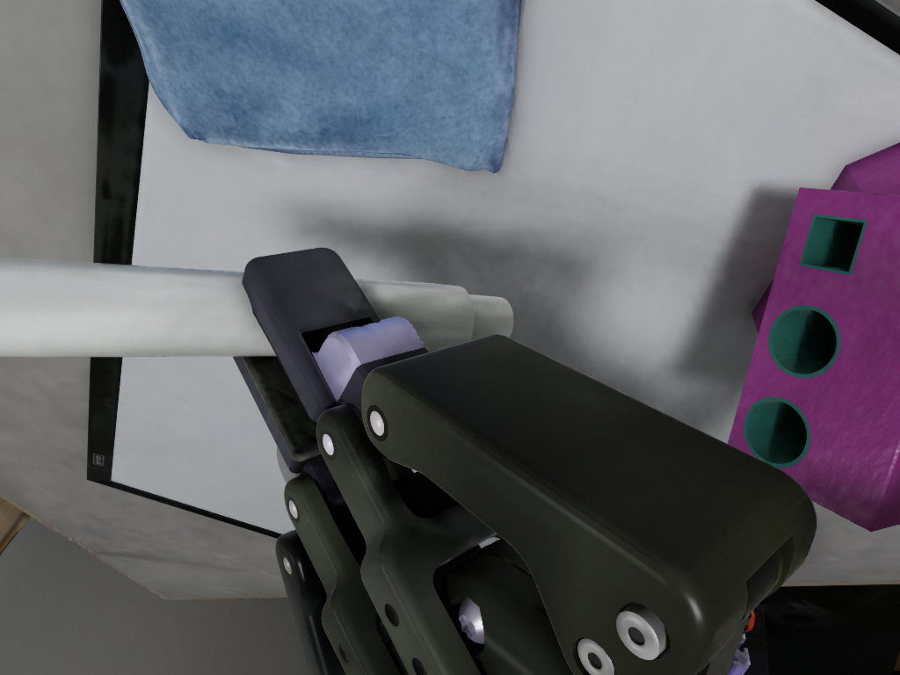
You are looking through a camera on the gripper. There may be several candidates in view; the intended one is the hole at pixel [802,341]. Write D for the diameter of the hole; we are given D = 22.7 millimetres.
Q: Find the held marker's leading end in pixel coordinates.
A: (501, 321)
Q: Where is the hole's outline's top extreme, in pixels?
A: (803, 308)
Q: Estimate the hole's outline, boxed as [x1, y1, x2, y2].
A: [771, 308, 836, 374]
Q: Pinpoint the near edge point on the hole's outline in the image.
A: (836, 342)
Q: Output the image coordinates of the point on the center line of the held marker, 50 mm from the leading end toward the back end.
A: (323, 316)
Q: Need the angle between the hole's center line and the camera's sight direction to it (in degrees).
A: 31 deg
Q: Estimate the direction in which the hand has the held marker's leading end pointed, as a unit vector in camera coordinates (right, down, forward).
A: [0.88, 0.01, 0.48]
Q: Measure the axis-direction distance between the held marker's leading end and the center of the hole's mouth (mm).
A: 117 mm
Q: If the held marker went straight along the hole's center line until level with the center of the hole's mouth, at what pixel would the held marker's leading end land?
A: (766, 329)
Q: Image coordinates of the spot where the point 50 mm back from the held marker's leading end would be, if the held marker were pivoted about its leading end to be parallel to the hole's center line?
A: (324, 316)
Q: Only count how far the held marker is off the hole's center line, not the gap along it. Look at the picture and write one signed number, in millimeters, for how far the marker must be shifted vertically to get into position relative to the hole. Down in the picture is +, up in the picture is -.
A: +4 mm
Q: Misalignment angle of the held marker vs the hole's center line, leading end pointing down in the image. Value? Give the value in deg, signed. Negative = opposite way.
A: 0
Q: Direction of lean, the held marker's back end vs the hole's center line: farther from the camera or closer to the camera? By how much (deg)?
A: farther, 1 deg
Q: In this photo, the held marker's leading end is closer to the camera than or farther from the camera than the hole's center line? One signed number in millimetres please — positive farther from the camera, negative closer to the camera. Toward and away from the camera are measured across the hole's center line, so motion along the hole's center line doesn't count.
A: 14
